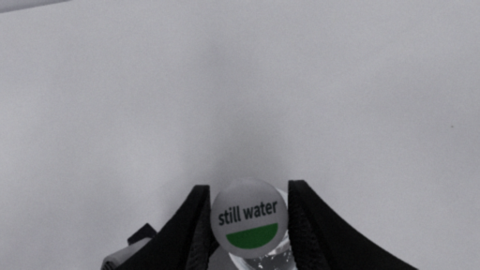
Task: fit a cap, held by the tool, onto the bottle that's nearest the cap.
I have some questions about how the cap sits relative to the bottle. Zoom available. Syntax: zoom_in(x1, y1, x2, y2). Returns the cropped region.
zoom_in(160, 90, 340, 270)
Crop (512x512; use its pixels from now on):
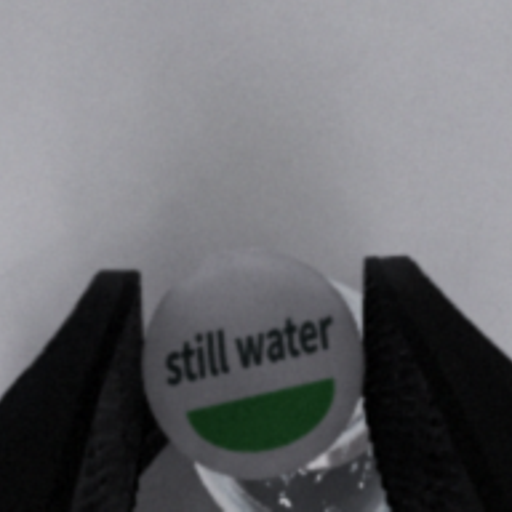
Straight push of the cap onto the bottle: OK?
No. Tilt the cap's rear end 5° left and 16° up in the image, pivoting on its lower end. Shift the cap 8 mm right. Then slide it straight on.
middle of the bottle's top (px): [303, 352]
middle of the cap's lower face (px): [250, 353]
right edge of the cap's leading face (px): [354, 351]
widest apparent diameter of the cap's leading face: 215 px
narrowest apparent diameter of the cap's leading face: 207 px
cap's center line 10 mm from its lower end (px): [253, 361]
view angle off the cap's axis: 6°
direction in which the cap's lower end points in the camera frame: [0.00, 0.16, 0.99]
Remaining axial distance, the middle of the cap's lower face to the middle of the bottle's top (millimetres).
Hard to tell from nearly end-on: probably 0 to 8 mm. A side view would settle it.
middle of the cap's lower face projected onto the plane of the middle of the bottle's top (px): [253, 360]
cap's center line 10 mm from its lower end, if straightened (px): [245, 341]
